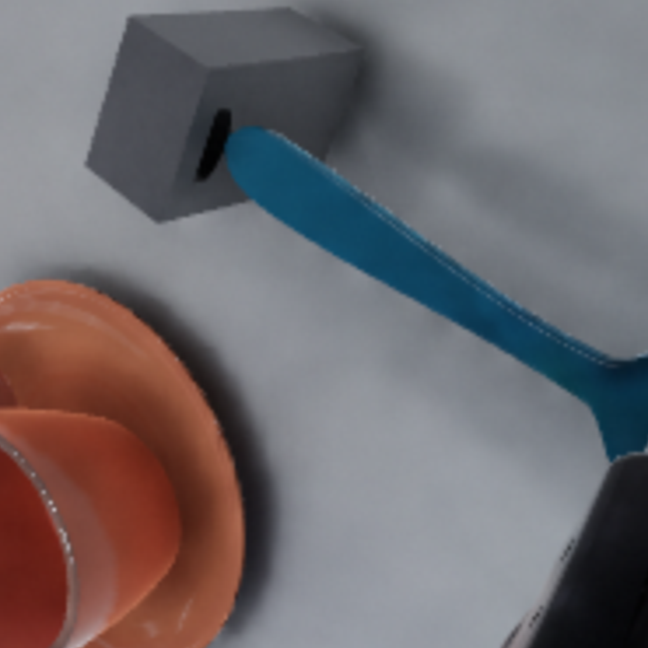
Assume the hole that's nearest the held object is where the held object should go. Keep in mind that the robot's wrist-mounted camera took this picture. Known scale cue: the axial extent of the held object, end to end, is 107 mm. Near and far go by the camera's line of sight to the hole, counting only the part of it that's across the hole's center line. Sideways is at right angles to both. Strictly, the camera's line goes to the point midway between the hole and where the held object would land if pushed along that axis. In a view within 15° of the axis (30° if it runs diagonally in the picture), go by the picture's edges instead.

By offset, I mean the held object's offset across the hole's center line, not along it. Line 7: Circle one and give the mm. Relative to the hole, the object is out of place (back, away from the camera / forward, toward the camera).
Forward, toward the camera, 2.5 mm
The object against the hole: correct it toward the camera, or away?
away
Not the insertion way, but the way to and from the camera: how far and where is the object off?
2.5 mm too close to the camera
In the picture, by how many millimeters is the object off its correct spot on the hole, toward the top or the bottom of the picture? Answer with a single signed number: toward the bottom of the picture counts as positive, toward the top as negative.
-2.0 mm
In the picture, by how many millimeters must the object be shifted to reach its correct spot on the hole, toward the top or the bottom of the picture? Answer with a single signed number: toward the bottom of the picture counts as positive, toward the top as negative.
+2.0 mm
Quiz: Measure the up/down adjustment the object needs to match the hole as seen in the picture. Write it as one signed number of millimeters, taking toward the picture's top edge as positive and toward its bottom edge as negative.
-2.0 mm
